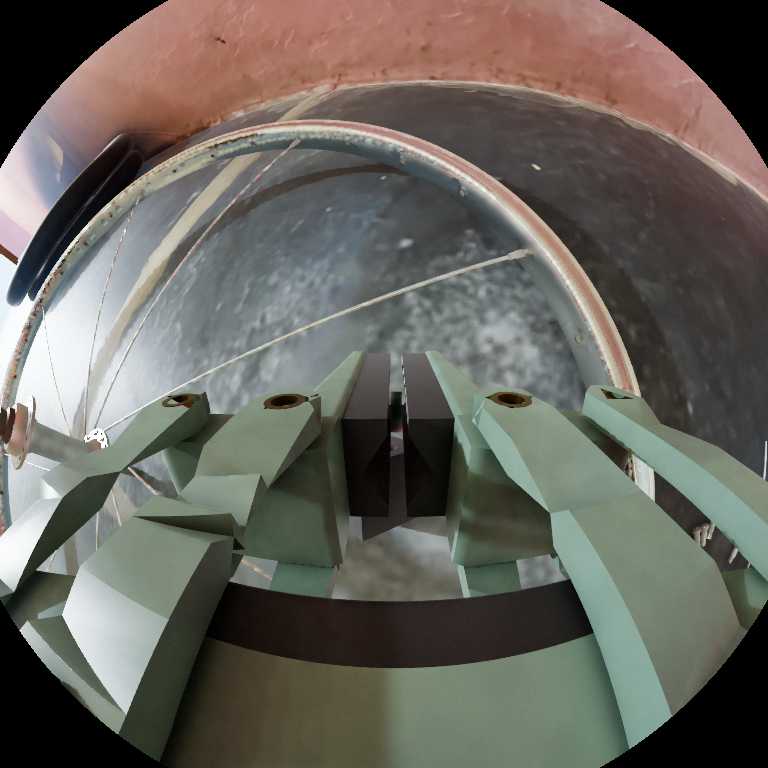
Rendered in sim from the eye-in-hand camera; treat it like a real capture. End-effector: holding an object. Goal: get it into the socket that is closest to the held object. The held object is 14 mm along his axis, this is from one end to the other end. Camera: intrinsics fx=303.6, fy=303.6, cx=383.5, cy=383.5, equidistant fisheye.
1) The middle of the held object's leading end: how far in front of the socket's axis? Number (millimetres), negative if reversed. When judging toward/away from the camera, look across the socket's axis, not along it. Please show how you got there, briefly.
Leading end at (396, 432), socket at (387, 447)
Gap along the axis ≈ 7.7 mm
Pushed straight in, it lands at (396, 453)
Its miss has a component of 6.0 px toward the viewer
Scale that way ≈ 0.88 px/mm
Offset = 6.0 / 0.88 = 6.8 mm
So: 6.8

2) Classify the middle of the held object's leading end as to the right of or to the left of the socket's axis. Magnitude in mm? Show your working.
Leading end at (396, 432), socket at (387, 447)
Gap along the axis ≈ 7.7 mm
Pushed straight in, it lands at (396, 453)
Its miss has a component of 8.6 px to the right
Scale that way ≈ 2.86 px/mm
Offset = 8.6 / 2.86 = 3.0 mm
So: right, 3.0 mm

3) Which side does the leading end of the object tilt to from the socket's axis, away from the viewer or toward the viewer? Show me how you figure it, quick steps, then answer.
If it were straight, the object would be seen about 75° from end-on
It's seen about 82° from end-on
Its rear end leans 82 - 75 = 7° away from the viewer, so its leading end points toward the viewer
So: toward
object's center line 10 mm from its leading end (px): (396, 402)
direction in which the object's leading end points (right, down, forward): [0.00, 1.00, -0.02]
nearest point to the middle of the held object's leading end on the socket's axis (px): (387, 427)
